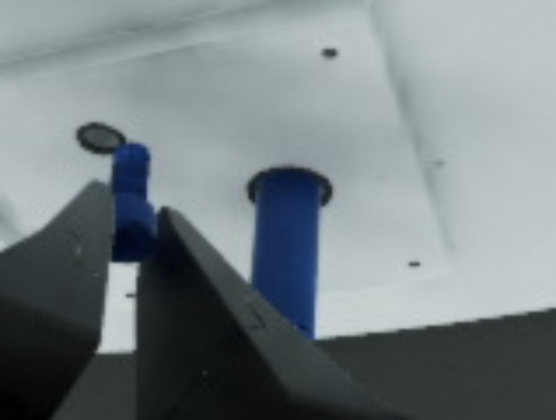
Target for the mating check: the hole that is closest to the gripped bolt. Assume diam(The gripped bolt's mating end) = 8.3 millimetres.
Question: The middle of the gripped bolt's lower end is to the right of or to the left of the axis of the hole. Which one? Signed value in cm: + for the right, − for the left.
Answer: +0.8

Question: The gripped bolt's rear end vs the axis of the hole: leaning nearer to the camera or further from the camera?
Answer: Nearer

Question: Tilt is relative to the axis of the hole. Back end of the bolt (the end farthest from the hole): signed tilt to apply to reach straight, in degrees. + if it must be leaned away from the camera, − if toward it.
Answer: 17°

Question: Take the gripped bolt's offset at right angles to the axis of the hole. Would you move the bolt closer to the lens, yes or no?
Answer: No

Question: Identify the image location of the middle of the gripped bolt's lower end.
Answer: [132, 155]

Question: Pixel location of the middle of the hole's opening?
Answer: [101, 139]

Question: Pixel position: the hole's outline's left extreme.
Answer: [83, 136]

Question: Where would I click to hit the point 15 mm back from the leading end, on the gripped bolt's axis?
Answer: [127, 198]

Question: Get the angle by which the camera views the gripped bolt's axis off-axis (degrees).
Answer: 38

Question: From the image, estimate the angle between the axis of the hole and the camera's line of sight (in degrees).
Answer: 54

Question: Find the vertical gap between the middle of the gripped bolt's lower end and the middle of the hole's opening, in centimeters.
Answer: 1.1

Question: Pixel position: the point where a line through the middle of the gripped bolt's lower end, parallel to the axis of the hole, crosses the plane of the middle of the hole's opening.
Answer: [139, 118]
